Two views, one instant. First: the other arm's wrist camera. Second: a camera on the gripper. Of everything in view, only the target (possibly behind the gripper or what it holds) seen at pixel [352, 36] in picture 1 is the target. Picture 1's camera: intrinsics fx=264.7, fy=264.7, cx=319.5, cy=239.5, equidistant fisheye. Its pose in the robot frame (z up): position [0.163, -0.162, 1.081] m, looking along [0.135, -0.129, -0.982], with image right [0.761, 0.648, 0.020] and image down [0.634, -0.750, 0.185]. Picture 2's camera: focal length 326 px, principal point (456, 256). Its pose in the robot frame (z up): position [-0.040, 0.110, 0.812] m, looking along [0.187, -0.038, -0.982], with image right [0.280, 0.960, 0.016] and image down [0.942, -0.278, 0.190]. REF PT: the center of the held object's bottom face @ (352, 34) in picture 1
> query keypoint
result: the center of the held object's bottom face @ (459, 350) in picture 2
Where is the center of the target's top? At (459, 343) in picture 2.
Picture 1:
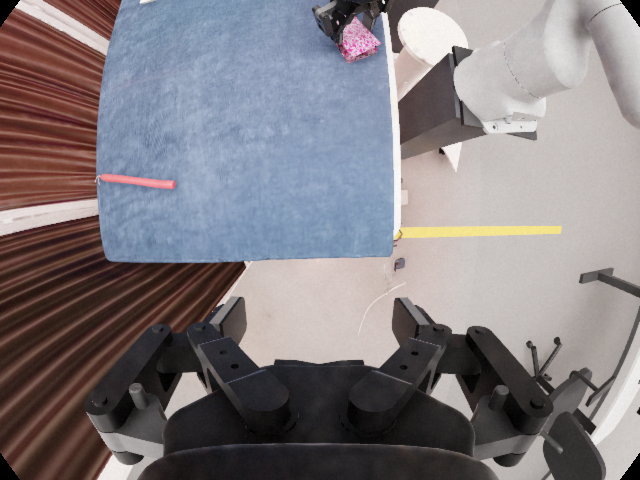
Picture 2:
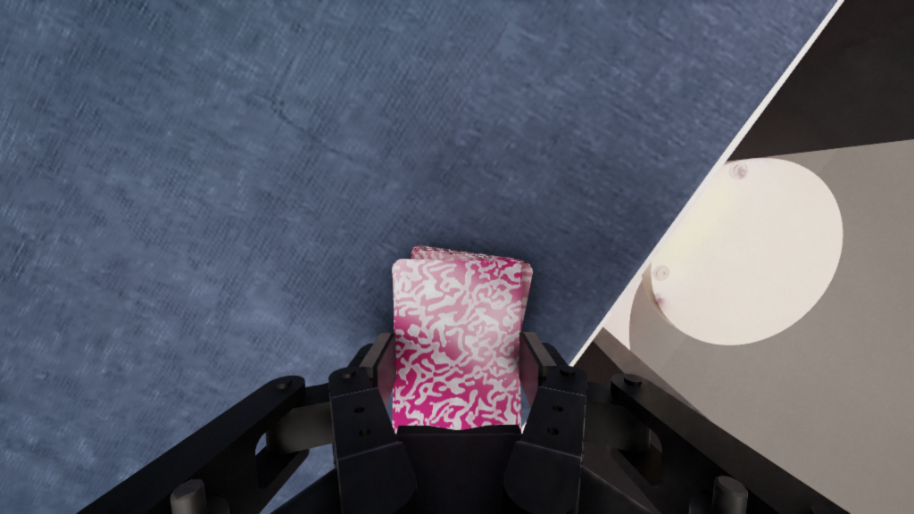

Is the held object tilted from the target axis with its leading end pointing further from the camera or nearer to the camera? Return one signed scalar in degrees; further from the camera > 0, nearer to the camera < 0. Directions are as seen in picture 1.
-5
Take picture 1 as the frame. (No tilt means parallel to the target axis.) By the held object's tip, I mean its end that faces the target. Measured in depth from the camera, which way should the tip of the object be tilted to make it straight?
Away from the camera
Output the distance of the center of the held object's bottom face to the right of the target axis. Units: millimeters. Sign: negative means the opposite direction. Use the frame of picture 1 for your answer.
0.1
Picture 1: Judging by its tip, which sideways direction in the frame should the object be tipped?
Left
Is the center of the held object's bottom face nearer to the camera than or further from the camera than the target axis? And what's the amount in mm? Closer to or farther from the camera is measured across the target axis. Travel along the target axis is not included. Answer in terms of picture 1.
Nearer, 0.7 mm
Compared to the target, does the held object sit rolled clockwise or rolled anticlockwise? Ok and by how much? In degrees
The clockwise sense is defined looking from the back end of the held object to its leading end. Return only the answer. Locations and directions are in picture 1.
Anticlockwise, 10 deg
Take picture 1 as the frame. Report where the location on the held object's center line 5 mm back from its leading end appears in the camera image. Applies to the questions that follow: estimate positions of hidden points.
(352, 32)
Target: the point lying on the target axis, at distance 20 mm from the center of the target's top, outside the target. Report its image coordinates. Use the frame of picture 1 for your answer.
(353, 30)
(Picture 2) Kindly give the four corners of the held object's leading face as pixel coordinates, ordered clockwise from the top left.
(393, 259), (519, 256), (522, 437), (401, 441)
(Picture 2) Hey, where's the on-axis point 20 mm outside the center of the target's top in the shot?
(461, 364)
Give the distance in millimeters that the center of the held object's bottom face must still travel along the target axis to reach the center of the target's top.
6.2 mm
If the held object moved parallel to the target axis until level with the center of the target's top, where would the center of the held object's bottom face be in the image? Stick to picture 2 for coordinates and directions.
(459, 344)
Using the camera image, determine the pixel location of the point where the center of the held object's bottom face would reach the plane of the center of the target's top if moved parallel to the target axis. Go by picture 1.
(352, 36)
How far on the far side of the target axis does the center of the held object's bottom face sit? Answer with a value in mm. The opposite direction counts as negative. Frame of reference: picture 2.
0.5
